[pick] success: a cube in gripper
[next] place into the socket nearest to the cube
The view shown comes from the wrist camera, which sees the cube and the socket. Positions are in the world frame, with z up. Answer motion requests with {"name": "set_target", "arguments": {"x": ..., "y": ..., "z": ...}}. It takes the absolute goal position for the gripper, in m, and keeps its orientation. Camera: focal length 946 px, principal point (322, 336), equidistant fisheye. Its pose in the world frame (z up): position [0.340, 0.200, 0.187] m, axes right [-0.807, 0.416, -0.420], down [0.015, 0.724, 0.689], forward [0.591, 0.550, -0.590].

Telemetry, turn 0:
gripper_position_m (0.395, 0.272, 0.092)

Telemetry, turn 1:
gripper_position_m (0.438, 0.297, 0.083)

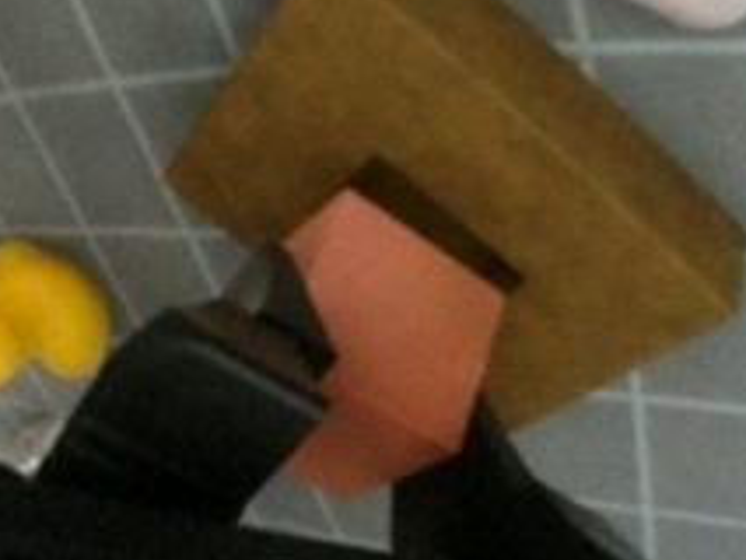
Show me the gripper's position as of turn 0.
(0.395, 0.272, 0.092)
